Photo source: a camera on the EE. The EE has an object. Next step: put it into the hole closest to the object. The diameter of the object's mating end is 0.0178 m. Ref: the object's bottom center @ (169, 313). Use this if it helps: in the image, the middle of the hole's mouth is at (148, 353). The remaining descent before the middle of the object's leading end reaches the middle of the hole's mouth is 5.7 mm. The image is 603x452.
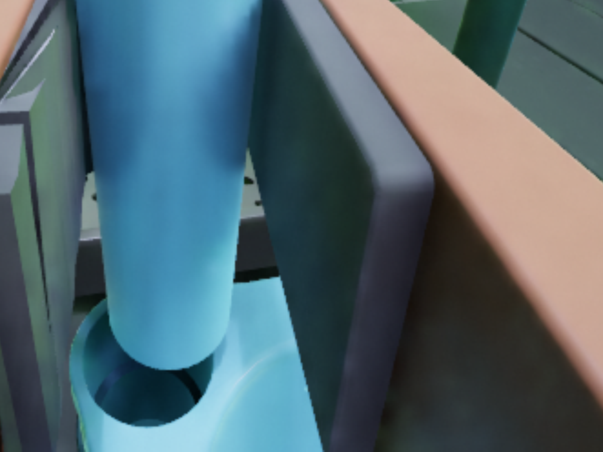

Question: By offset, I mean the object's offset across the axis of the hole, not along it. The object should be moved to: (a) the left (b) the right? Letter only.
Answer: a
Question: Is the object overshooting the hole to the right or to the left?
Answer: right
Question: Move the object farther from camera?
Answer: No
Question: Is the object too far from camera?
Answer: Yes
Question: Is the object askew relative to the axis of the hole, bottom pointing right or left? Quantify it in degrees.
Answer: 1.0° right
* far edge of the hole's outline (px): (149, 293)
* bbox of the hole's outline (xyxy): [82, 294, 213, 425]
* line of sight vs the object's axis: 34.0°
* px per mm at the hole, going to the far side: 6.7
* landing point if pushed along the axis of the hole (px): (168, 337)
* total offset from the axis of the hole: 4 mm
